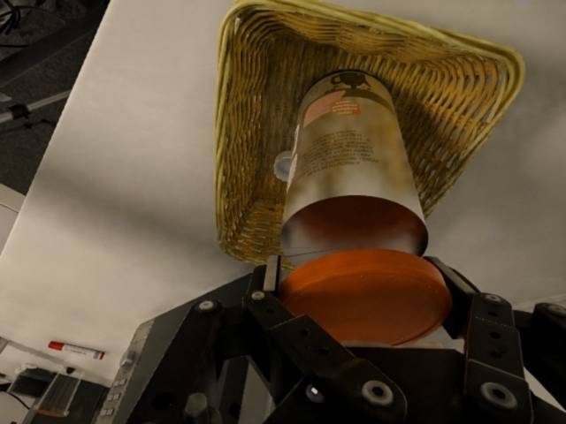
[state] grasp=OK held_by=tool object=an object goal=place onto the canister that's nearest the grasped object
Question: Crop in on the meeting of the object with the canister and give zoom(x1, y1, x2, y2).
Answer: zoom(230, 120, 490, 380)
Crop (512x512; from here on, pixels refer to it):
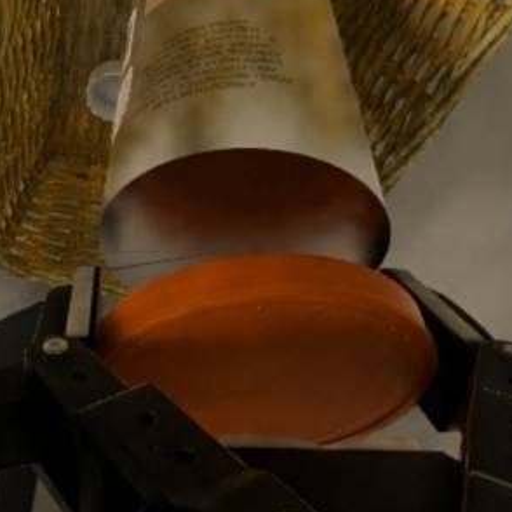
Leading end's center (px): [249, 355]
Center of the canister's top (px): [237, 249]
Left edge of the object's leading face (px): [91, 370]
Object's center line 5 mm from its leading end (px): [253, 375]
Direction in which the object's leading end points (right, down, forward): [0.00, -0.69, 0.72]
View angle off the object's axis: 61°
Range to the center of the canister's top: 15.7 cm
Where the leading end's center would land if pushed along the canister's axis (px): [244, 265]
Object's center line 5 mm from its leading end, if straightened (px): [250, 375]
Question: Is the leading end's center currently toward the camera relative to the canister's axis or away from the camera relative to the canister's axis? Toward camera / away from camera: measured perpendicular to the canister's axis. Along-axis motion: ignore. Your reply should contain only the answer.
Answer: Away
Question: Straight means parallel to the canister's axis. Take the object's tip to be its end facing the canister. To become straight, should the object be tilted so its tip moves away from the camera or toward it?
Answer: It should be tilted so its tip moves toward the camera.
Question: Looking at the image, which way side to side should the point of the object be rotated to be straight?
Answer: Right
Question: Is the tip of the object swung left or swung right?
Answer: It's swung left.
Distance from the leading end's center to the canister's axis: 7 mm
